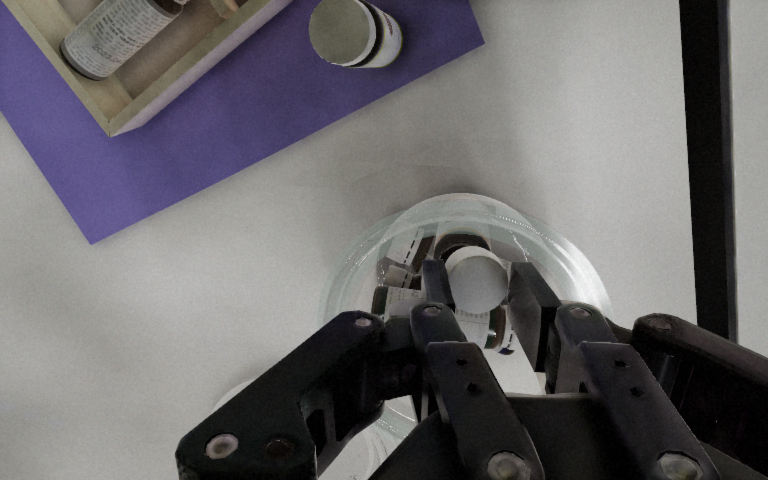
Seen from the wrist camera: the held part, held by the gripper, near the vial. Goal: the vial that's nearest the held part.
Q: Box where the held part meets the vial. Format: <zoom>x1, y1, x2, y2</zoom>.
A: <zoom>420, 210, 520, 310</zoom>
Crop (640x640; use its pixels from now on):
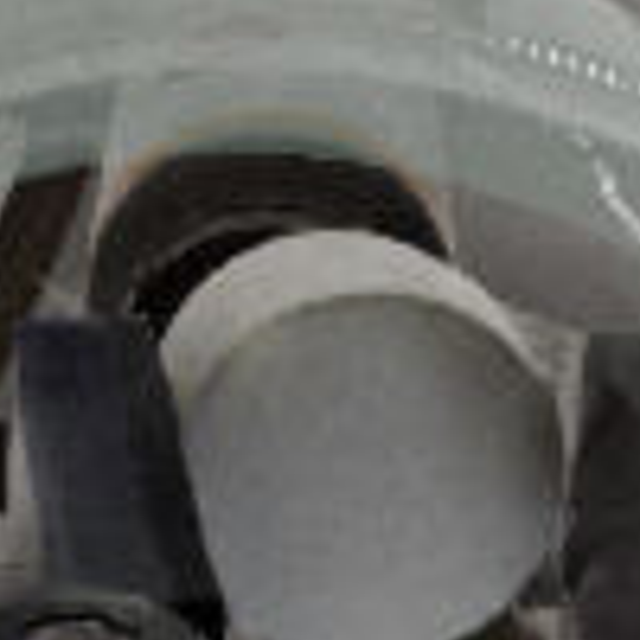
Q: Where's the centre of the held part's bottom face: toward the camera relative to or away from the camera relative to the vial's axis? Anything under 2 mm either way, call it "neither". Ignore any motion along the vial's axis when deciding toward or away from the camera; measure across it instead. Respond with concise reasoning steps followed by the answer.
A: Leading end at (327, 403), vial at (267, 364)
Gap along the axis ≈ 13.4 mm
Pushed straight on, it lands at (325, 314)
Its miss has a component of 50.9 px toward the camera
Scale that way ≈ 15.01 px/mm
Offset = 50.9 / 15.01 = 3.4 mm
Final answer: Toward
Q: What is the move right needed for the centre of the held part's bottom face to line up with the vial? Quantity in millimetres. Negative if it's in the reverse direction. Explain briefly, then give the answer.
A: Leading end at (327, 403), vial at (267, 364)
Gap along the axis ≈ 13.4 mm
Pushed straight on, it lands at (325, 314)
Its miss has a component of 57.6 px right
Scale that way ≈ 16.51 px/mm
Offset = 57.6 / 16.51 = 3.5 mm
Final answer: -3.5
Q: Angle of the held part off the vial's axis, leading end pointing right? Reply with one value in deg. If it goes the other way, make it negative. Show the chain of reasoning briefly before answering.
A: Leading end at (327, 403)
10 mm back along its center line: (356, 460)
If it were straight, that would be at (328, 479)
The difference has a component of 27.2 px right
At about 18.83 px/mm, that's 27.2 / 18.83 = 1.4 mm
Its back end leans asin(1.4 / 10) = 8° that way, so its leading end points left
Final answer: -8
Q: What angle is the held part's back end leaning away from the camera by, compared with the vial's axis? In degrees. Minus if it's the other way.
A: -6
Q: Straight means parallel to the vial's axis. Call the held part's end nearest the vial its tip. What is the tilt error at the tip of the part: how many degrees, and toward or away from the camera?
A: 6° away from the camera
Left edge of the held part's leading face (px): (145, 409)
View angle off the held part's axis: 20°
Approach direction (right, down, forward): [0.16, -0.34, 0.93]
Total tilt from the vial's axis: 10°
